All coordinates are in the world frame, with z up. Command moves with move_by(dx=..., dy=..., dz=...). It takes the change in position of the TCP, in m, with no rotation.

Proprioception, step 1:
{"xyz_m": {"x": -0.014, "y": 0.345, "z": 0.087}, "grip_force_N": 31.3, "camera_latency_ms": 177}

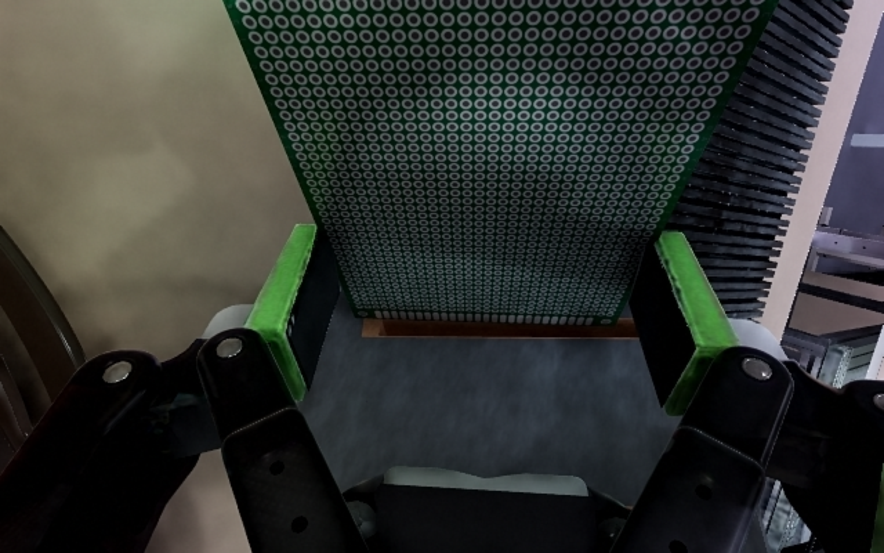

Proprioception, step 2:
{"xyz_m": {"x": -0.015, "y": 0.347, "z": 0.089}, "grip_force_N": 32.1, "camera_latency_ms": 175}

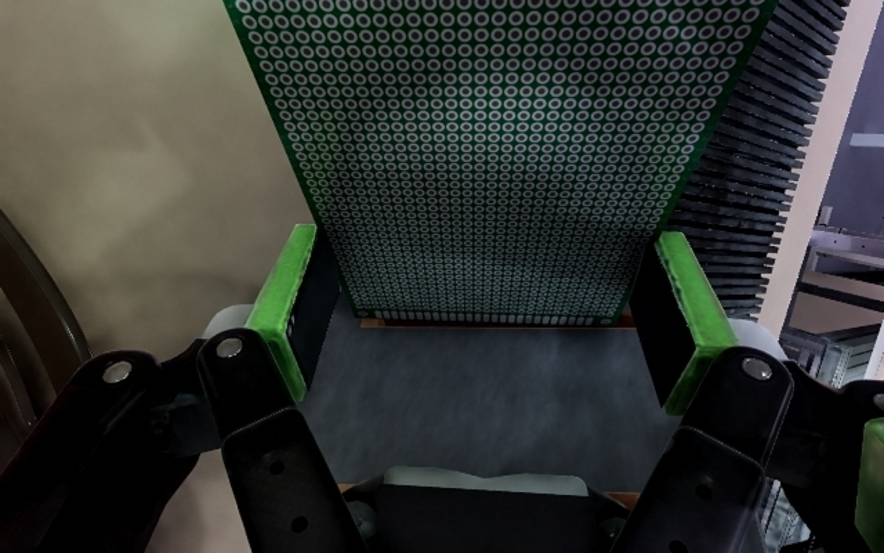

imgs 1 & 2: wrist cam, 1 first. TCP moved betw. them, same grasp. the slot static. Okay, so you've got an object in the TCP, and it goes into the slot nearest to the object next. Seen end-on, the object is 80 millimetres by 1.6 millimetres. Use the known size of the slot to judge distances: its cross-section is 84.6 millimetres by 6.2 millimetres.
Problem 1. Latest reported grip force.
32.1 N

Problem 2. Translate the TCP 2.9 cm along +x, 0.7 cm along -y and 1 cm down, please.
move_by(dx=0.029, dy=-0.007, dz=-0.010)
